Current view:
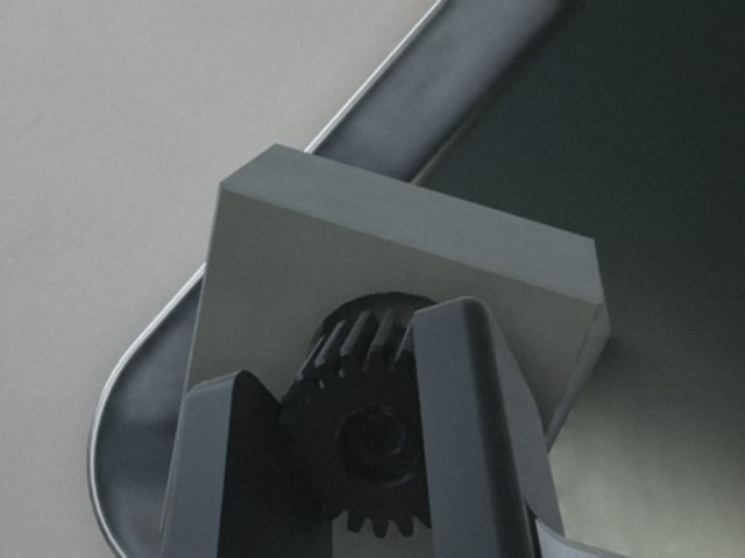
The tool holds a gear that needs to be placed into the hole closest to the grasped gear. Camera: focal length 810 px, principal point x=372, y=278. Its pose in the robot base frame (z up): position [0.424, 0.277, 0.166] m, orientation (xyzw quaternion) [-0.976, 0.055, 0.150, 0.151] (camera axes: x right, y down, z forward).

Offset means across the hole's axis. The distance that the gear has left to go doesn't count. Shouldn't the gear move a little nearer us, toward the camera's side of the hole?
No
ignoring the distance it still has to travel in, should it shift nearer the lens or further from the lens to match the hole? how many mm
further from the lens, 1.6 mm
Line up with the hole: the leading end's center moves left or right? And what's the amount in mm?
0.3 mm left
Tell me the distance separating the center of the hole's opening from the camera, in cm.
10.0 cm
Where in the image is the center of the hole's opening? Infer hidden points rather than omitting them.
x=398, y=381
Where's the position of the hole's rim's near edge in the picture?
x=428, y=298
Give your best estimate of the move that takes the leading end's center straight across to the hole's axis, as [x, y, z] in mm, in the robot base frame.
[-1.0, -1.0, -0.8]
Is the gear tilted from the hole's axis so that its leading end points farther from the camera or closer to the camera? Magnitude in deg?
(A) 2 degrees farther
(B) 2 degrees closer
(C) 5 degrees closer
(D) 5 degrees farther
D
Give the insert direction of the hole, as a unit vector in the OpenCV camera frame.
[0.20, -0.37, 0.91]
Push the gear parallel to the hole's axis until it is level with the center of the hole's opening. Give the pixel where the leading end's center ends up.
x=404, y=371
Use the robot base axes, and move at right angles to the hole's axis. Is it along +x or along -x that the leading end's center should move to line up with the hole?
-x
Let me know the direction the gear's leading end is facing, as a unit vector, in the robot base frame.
[-0.05, 0.56, -0.83]
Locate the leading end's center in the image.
x=395, y=397
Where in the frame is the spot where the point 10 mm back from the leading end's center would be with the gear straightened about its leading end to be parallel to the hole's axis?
x=378, y=446
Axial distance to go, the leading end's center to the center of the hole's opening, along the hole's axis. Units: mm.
6.1 mm
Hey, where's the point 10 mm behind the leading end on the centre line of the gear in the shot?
x=381, y=439
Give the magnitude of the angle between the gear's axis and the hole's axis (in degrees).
5
